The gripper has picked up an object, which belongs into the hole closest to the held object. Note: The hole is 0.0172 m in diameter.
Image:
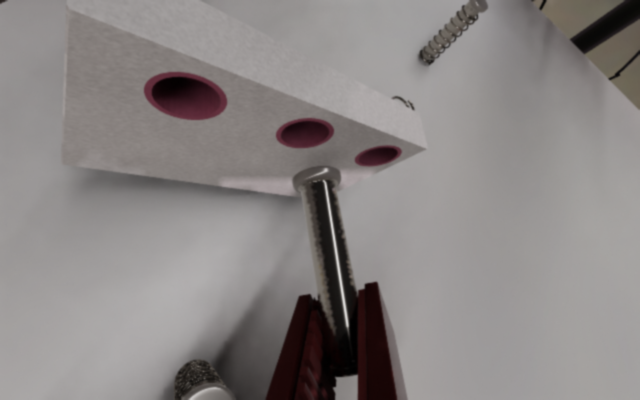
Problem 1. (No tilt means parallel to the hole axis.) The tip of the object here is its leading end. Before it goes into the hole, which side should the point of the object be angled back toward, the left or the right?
It should be angled back toward the right.

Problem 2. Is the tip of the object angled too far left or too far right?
Too far left

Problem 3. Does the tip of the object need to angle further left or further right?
Further right

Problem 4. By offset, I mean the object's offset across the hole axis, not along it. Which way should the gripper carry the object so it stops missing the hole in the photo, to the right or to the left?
It should carry it to the left.

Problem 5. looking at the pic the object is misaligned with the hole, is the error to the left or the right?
to the right

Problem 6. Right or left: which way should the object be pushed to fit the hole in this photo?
It should be pushed to the left.
